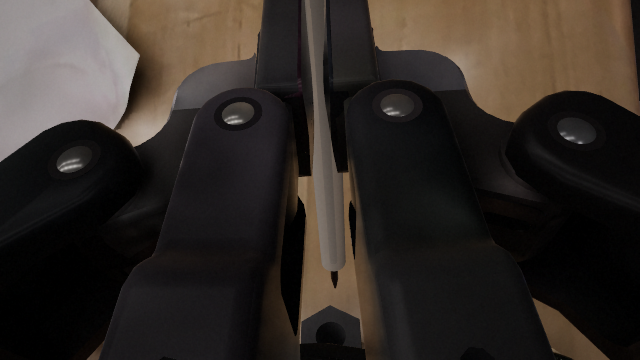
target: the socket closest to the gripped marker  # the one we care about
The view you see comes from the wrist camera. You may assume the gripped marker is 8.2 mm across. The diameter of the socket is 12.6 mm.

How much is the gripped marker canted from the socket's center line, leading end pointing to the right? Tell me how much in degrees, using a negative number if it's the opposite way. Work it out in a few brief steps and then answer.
Leading end at [335, 287]
50 mm back along its center line: [328, 189]
If it were straight, that would be at [325, 190]
The difference has a component of 3.5 px to the right
At about 3.52 px/mm, that's 3.5 / 3.52 = 1.0 mm
Its back end leans asin(1.0 / 50) = 1° that way, so its leading end points to the left
Final answer: -1

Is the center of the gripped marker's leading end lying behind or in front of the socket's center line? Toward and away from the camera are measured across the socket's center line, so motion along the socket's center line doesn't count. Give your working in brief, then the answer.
Leading end at [335, 287], socket at [330, 335]
Gap along the axis ≈ 32.7 mm
Pushed straight in, it lands at [339, 330]
Its miss has a component of 4.0 px away from the viewer
Scale that way ≈ 2.28 px/mm
Offset = 4.0 / 2.28 = 1.8 mm
Final answer: Behind

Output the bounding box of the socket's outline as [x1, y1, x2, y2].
[315, 321, 345, 350]

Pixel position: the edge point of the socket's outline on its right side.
[345, 334]

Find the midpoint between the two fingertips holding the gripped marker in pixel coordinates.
[317, 5]

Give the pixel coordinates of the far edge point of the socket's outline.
[329, 321]

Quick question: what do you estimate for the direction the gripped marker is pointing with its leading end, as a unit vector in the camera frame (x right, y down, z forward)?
[0.06, 0.73, 0.68]
